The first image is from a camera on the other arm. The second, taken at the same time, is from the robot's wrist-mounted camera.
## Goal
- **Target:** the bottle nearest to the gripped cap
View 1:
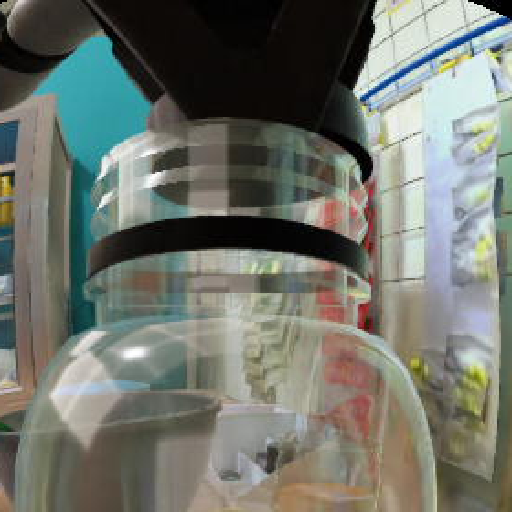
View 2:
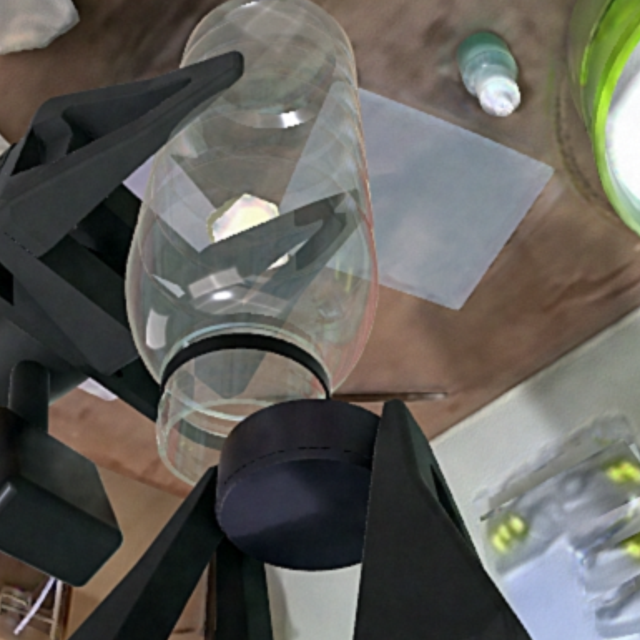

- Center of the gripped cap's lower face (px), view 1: [261, 174]
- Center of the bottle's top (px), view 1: [229, 174]
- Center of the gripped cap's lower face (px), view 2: [313, 466]
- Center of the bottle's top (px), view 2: [241, 452]
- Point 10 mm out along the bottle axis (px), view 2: [239, 492]
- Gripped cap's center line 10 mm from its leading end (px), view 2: [313, 504]
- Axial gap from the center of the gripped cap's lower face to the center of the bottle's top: 6.2 mm
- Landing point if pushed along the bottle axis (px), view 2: [313, 441]
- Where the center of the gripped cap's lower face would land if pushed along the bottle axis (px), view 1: [261, 204]
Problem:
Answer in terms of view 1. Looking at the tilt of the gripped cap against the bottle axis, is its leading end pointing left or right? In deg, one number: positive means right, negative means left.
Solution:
5.9
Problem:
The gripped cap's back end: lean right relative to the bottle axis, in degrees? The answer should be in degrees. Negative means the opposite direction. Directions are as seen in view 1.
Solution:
-5.9
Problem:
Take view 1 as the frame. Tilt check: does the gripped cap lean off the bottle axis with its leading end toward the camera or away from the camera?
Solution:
Toward
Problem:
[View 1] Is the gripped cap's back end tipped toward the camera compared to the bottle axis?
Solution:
No
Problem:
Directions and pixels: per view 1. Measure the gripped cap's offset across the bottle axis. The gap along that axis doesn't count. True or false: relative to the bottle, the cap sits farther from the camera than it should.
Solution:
True
